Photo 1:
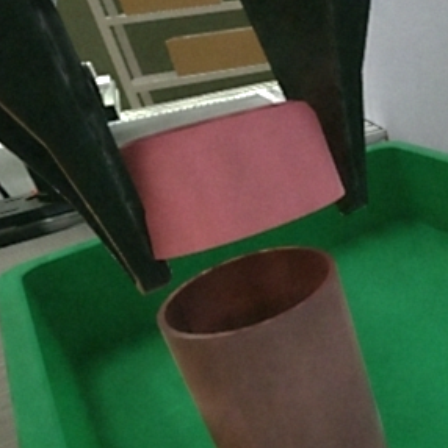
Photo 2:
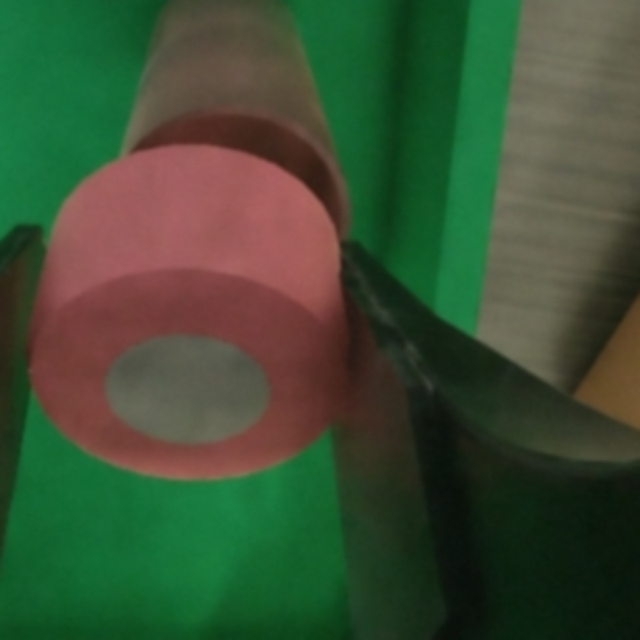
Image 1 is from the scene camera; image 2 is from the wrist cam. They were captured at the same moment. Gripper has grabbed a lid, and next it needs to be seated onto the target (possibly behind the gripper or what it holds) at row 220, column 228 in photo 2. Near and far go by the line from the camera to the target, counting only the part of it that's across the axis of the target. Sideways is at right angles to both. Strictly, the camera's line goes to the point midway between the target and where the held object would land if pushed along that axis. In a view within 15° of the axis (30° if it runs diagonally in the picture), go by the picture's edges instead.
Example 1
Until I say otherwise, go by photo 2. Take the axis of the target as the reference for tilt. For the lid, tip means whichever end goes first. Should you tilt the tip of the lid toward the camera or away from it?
away
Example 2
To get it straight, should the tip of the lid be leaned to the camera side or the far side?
Lean it 14° to the far side.
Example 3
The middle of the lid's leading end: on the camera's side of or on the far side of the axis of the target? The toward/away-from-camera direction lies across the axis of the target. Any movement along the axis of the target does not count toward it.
Camera's side
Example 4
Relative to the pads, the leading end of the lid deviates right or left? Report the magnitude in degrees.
0°
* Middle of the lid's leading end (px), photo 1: (253, 221)
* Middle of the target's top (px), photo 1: (250, 286)
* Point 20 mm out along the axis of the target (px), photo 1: (224, 214)
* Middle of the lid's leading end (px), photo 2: (193, 261)
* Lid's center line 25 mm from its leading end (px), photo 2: (187, 391)
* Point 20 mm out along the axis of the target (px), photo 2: (229, 279)
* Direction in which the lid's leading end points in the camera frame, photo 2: [0.04, -0.58, 0.81]
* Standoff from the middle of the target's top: 16 mm
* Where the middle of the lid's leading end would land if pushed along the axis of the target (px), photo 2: (196, 216)
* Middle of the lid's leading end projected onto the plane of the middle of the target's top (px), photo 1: (273, 277)
